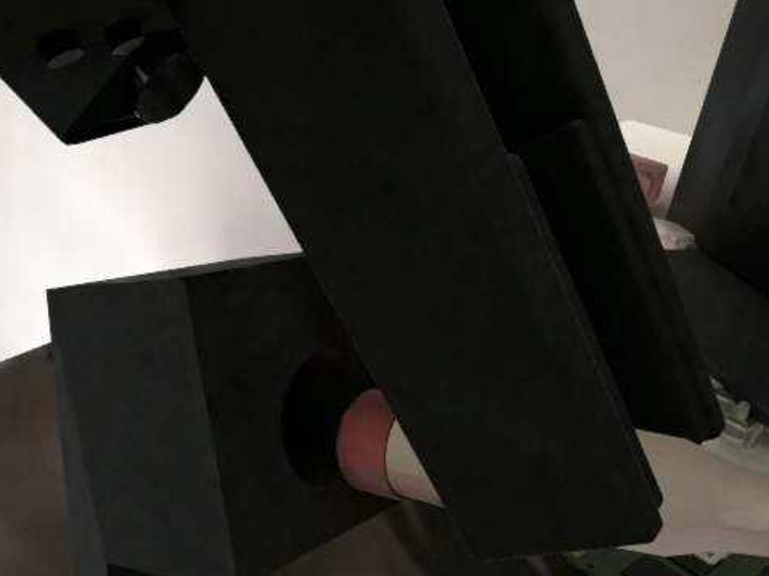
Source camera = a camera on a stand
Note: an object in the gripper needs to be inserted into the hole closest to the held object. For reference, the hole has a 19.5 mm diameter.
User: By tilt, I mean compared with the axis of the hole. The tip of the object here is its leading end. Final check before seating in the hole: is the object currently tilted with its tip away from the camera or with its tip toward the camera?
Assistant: It is tilted with its tip 4° toward the camera.
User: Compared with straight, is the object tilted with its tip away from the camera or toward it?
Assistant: It's tilted with its tip toward the camera.
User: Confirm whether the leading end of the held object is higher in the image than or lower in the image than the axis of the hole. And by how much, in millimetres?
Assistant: 2.1 mm lower
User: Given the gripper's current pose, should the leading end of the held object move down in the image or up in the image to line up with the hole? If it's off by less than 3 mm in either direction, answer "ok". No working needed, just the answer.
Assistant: ok
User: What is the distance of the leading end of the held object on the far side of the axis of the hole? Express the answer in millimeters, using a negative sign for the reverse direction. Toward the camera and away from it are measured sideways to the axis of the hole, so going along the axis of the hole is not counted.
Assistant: 6.3
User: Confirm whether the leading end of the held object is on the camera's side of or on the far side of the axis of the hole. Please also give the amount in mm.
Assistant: 6.3 mm to the far side
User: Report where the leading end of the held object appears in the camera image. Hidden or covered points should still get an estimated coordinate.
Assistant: (361, 438)
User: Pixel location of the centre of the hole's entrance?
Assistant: (330, 421)
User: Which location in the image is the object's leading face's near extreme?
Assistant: (330, 436)
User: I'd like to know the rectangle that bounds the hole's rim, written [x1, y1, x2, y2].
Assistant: [281, 350, 373, 490]
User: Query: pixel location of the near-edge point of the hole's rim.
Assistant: (281, 417)
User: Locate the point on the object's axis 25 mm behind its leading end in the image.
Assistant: (516, 467)
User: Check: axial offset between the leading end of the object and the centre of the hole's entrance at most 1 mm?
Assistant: yes
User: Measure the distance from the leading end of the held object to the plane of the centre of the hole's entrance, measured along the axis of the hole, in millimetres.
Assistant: 0.7
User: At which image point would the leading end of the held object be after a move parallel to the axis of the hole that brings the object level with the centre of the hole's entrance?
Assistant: (357, 437)
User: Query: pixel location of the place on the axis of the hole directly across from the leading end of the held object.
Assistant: (334, 421)
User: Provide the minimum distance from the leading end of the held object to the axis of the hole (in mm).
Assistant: 6.6
